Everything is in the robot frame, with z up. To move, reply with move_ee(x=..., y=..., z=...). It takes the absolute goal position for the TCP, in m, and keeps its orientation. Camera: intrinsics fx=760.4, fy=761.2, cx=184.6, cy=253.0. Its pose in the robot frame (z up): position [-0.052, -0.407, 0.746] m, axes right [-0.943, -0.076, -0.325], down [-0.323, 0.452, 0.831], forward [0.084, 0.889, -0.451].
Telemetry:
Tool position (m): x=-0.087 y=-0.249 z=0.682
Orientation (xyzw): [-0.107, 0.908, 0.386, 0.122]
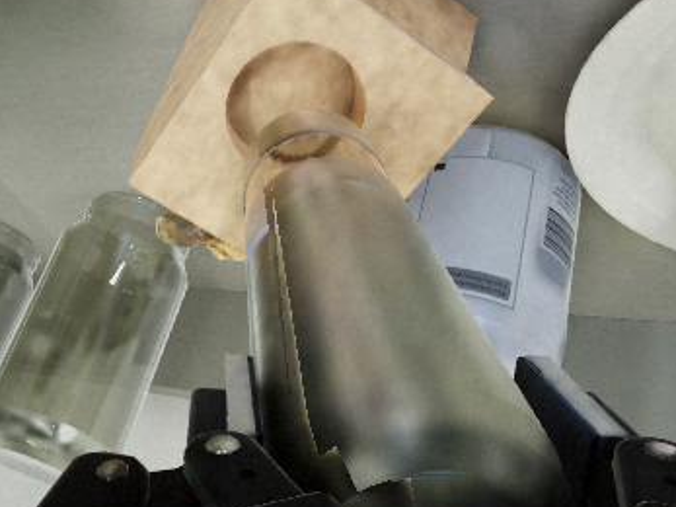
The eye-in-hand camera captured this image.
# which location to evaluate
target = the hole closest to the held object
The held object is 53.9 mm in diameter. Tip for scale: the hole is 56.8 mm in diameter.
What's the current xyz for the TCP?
x=-0.087 y=-0.249 z=0.682
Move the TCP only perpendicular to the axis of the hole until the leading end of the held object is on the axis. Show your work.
Now at x=-0.087 y=-0.249 z=0.682
Move by x=0.011 y=-0.018 z=-0.010
x: -0.087 + 0.011 = -0.076
y: -0.249 - 0.018 = -0.267
z: 0.682 - 0.010 = 0.672
Final answer: move_ee(x=-0.076, y=-0.267, z=0.672)
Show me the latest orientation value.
[-0.107, 0.908, 0.386, 0.122]
